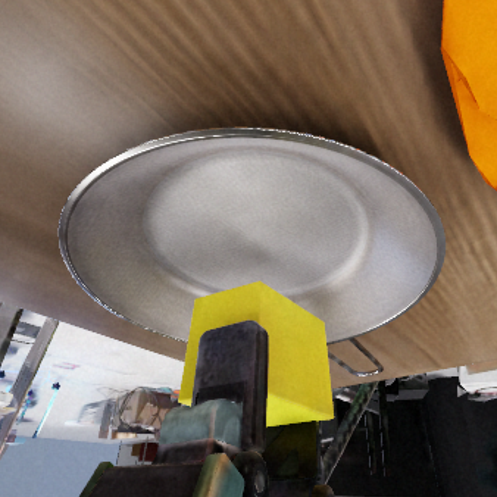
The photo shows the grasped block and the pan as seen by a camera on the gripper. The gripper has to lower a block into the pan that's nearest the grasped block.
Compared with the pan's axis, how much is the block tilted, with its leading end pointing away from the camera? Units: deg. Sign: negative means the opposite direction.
6
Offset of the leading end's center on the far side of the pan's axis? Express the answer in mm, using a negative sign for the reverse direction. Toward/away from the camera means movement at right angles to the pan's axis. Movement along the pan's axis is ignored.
7.2
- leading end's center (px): [262, 310]
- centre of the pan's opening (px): [254, 288]
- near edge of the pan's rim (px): [254, 139]
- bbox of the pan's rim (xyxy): [68, 141, 434, 348]
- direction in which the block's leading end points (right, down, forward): [0.01, -0.81, 0.58]
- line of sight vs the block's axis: 56°
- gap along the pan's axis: 6.0 mm
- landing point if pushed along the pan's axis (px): [262, 297]
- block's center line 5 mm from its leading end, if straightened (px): [262, 322]
